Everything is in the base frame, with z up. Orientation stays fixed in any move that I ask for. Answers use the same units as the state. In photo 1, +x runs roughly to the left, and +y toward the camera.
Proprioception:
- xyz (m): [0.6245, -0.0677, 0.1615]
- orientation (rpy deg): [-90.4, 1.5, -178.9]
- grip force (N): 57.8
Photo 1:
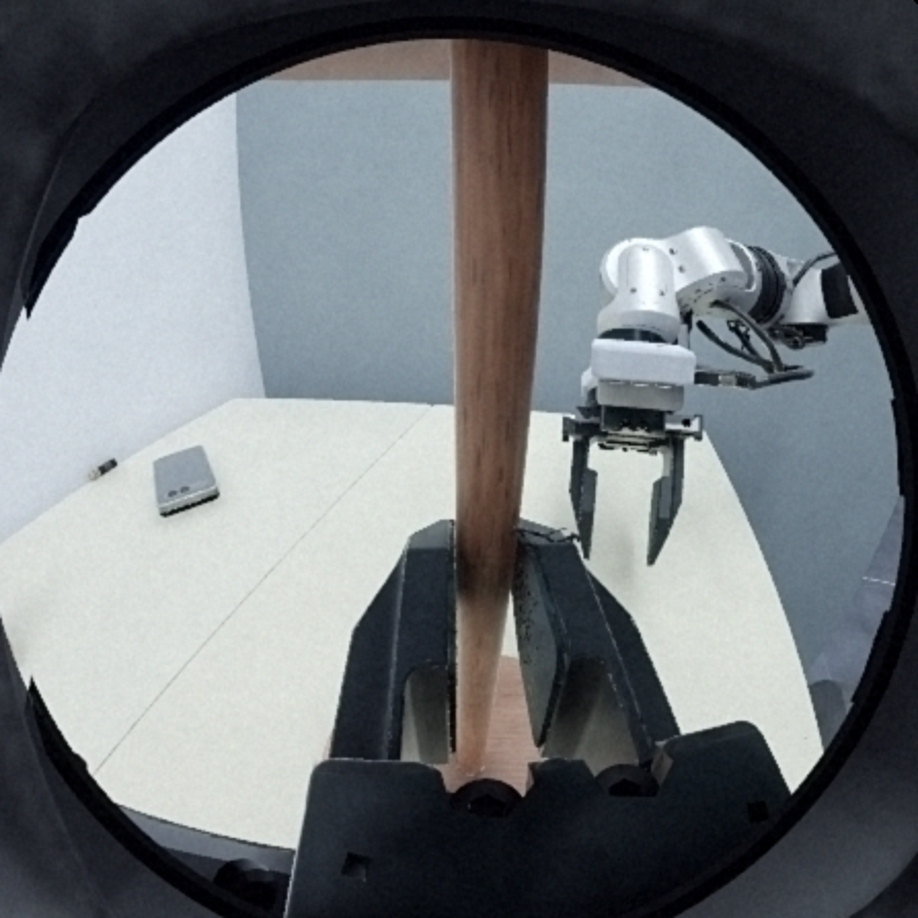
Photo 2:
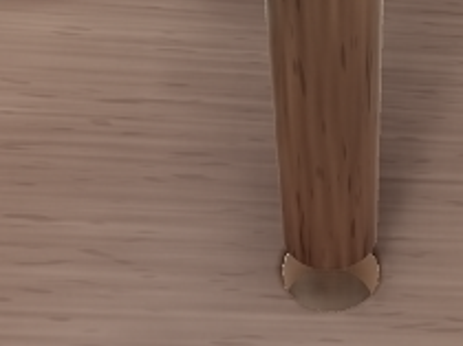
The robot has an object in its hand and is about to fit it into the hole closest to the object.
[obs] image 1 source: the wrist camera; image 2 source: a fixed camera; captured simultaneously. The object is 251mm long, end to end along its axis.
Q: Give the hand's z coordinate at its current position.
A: 0.1615
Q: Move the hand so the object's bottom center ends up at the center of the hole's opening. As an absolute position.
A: [0.6245, -0.0695, 0.1575]
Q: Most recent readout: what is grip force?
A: 57.8 N
